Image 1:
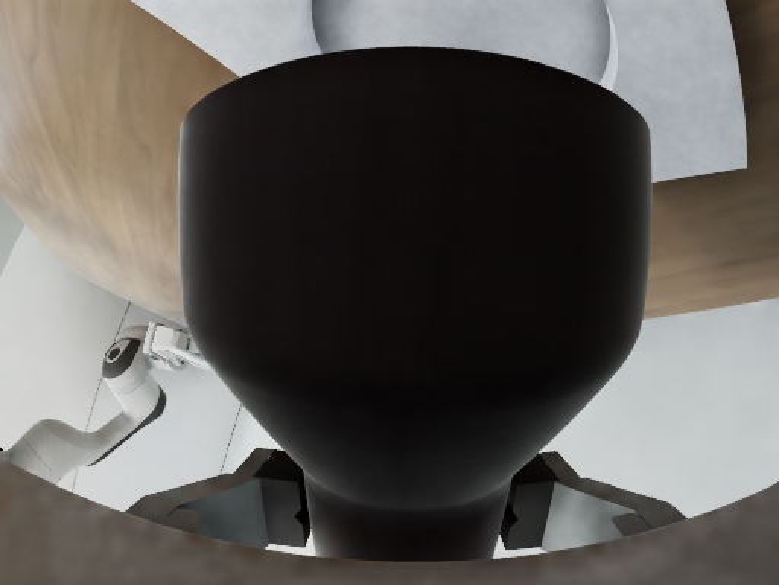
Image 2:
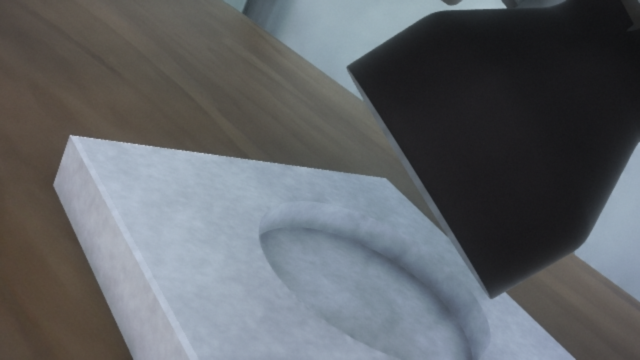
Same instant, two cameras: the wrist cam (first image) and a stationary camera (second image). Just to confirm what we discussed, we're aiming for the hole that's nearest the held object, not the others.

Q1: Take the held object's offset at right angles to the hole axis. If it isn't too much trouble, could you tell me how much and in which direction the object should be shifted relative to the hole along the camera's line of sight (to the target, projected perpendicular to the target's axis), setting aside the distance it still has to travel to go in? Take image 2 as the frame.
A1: 2 mm away from the camera
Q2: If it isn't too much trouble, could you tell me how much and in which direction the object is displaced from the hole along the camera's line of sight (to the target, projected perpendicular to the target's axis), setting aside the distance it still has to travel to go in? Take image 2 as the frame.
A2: 2 mm toward the camera
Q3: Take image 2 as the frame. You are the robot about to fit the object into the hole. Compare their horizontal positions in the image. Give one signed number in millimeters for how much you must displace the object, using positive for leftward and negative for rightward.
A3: -3 mm
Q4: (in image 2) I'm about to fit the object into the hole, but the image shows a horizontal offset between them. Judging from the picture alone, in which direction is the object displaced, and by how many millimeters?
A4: Left, 3 mm.
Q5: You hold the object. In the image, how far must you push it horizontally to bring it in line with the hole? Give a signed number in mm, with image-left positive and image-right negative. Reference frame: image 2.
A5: -3 mm
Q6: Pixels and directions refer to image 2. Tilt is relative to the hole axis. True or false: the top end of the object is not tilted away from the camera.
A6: False
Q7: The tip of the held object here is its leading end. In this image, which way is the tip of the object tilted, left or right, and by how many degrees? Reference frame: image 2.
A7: Left, 29 degrees
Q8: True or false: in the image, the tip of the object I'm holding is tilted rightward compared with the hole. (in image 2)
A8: False
